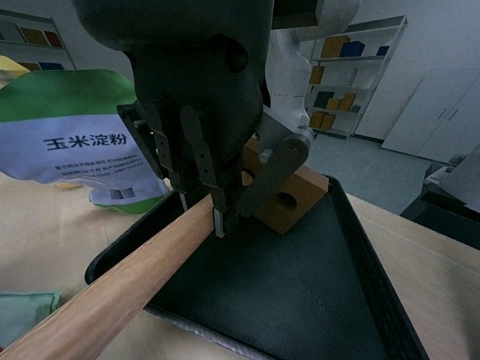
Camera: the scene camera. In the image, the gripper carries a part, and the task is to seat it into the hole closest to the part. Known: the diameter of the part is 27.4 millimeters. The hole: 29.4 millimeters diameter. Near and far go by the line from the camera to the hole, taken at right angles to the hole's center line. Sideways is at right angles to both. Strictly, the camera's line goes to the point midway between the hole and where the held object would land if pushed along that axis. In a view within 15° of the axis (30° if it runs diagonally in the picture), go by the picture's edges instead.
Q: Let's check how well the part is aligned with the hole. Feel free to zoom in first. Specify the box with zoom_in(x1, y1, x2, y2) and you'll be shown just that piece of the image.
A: zoom_in(180, 150, 280, 250)
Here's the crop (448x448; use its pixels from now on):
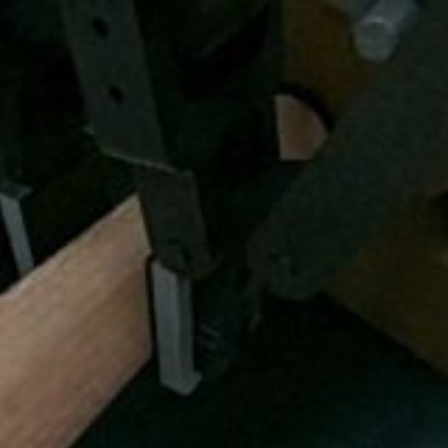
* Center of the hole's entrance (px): x=291, y=125
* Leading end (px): x=287, y=135
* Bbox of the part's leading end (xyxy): [247, 93, 329, 176]
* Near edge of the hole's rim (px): x=318, y=97
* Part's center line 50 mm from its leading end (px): x=194, y=221
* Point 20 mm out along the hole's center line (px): x=257, y=159
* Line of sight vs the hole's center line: 41°
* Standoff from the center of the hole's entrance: 1.5 mm
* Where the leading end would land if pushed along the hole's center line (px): x=289, y=133
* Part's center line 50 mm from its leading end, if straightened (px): x=191, y=234
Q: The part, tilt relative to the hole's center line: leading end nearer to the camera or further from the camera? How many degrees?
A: Further, 5°
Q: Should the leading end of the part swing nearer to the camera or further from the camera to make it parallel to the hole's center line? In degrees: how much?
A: Nearer, 5°
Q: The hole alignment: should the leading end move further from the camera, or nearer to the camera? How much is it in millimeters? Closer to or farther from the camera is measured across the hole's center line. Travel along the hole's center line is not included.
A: Nearer, 2.6 mm
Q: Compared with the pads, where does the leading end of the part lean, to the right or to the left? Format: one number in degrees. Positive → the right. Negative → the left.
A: 0
